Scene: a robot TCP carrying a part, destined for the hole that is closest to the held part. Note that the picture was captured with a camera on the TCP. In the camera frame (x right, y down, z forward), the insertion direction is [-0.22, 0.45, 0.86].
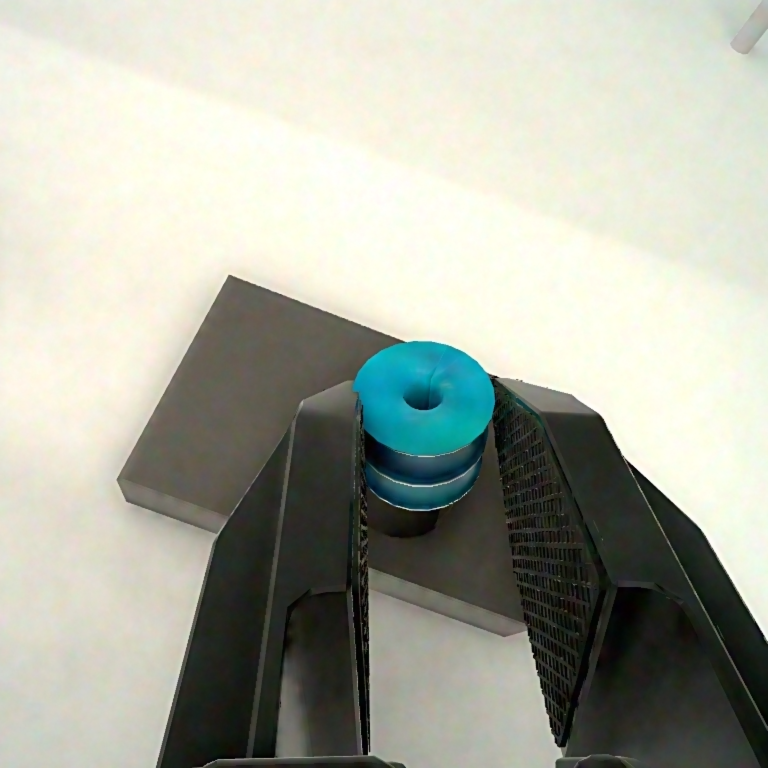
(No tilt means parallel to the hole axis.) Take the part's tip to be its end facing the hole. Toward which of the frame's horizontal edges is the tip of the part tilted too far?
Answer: Toward the bottom edge
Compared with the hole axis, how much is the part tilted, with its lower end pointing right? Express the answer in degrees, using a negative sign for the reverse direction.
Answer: 13
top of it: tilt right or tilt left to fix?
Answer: right
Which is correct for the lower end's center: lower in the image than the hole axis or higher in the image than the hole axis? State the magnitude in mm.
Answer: 0.0 mm
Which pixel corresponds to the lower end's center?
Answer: (418, 454)
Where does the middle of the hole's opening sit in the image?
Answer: (400, 479)
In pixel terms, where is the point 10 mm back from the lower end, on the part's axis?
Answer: (421, 418)
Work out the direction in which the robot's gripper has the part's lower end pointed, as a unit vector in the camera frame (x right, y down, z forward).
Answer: [0.00, 0.62, 0.78]
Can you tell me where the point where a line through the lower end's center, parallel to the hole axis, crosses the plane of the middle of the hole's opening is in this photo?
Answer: (400, 479)
